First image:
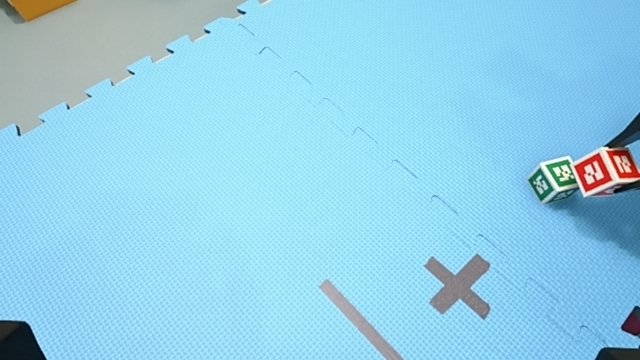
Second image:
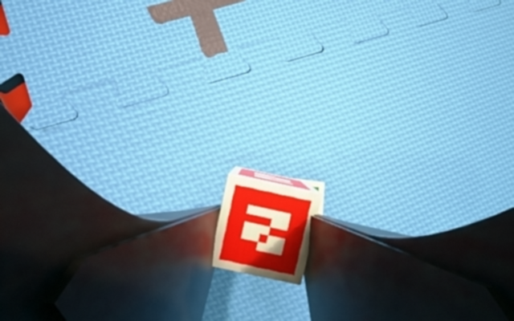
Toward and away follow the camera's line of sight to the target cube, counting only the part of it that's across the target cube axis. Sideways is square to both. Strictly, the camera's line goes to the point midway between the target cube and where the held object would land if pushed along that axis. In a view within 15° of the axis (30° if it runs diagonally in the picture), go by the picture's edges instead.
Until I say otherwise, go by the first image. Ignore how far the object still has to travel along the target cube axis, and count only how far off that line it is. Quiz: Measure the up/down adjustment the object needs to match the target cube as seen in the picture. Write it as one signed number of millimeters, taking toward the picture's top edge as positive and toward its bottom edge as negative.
+19.7 mm
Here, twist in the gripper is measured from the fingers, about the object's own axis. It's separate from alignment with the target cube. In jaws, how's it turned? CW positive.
+8°
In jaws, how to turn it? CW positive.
-8°
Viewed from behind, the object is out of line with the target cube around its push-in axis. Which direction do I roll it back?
Counterclockwise
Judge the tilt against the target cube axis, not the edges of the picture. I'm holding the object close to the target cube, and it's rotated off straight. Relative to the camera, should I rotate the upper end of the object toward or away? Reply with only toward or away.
toward
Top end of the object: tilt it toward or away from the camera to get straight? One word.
toward
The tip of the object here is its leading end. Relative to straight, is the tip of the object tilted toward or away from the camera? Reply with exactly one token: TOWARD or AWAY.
TOWARD
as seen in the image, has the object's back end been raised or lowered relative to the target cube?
it's been lowered.
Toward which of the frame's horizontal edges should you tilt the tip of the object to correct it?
Toward the bottom edge
